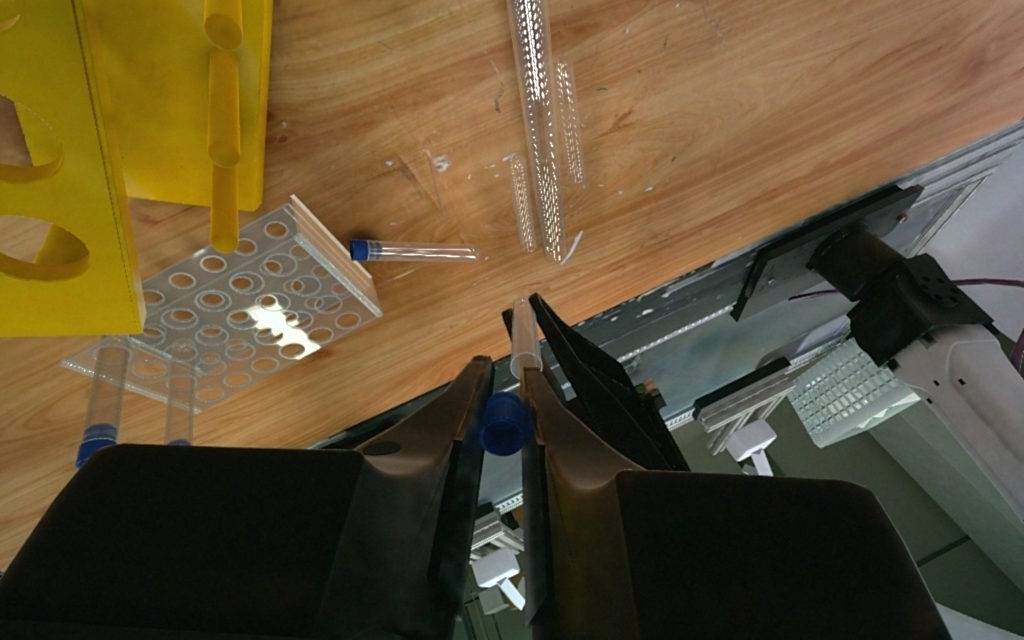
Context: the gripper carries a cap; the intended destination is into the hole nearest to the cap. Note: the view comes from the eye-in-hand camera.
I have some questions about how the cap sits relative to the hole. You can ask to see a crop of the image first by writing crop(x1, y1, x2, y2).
crop(410, 320, 550, 460)
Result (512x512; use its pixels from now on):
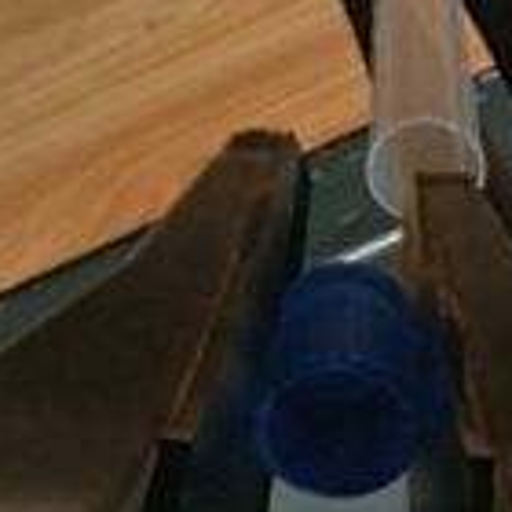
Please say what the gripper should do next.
Tilt the cap's back end 2° to the near side, pivoting on its leading end. Move the cap 7 mm right and 2 mm to the far side. Then slide it straight in.
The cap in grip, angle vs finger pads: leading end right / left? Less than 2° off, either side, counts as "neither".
neither
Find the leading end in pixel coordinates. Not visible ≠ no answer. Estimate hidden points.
(345, 306)
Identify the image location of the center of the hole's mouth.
(425, 170)
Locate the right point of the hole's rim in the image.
(480, 170)
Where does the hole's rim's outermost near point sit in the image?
(426, 120)
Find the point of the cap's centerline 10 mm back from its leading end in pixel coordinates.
(340, 378)
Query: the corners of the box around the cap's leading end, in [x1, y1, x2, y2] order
[282, 251, 409, 359]
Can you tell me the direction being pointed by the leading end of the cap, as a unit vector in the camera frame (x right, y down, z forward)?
[0.02, -0.39, 0.92]
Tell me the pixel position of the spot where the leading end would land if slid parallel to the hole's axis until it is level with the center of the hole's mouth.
(353, 148)
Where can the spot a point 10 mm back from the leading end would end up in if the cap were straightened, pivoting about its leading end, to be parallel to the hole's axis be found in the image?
(342, 373)
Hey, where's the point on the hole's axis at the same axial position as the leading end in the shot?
(432, 331)
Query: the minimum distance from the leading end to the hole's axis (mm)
8
